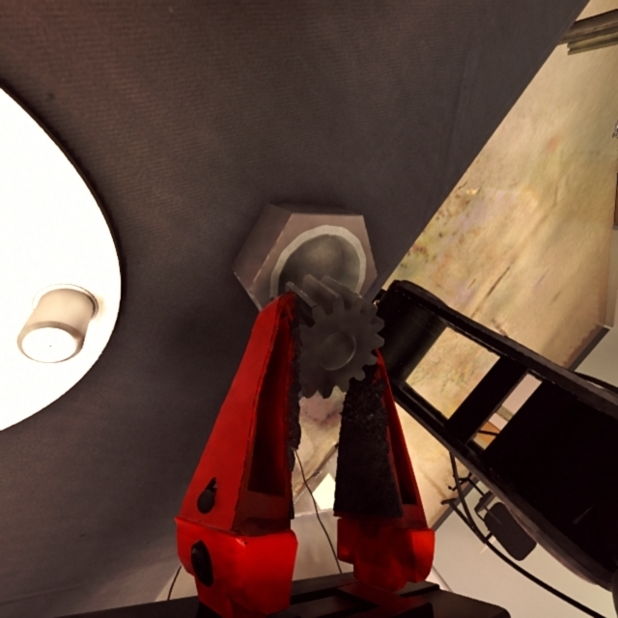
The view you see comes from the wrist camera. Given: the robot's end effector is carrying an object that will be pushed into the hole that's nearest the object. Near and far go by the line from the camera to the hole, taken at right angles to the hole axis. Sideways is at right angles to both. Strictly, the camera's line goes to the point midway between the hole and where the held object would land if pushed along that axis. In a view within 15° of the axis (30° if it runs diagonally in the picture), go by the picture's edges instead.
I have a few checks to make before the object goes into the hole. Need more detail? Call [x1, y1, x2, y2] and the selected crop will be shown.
[160, 170, 400, 410]
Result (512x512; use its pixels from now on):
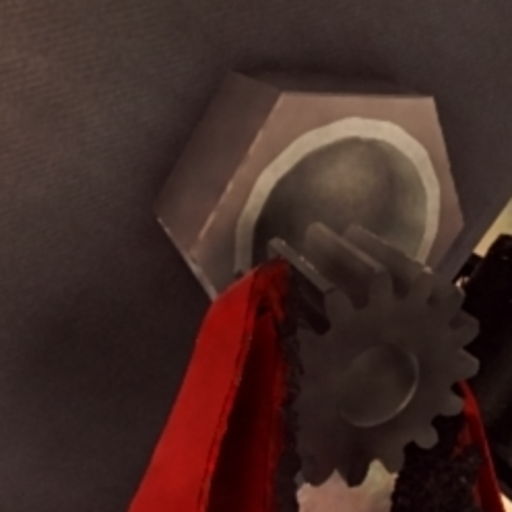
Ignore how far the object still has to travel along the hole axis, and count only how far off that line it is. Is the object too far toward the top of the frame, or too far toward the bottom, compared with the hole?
Too far toward the bottom
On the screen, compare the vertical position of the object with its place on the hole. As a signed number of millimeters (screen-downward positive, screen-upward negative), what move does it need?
-17.0 mm
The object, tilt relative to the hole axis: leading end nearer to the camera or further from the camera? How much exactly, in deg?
Further, 6.8 degrees
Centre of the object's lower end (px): [316, 322]
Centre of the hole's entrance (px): [345, 238]
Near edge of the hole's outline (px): [280, 176]
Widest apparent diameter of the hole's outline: 206 px
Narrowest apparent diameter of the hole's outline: 159 px
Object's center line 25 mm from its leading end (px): [378, 385]
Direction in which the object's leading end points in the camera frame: [-0.41, -0.39, 0.83]
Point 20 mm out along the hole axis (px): [400, 278]
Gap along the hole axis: 9.9 mm
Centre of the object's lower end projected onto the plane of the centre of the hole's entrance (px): [294, 300]
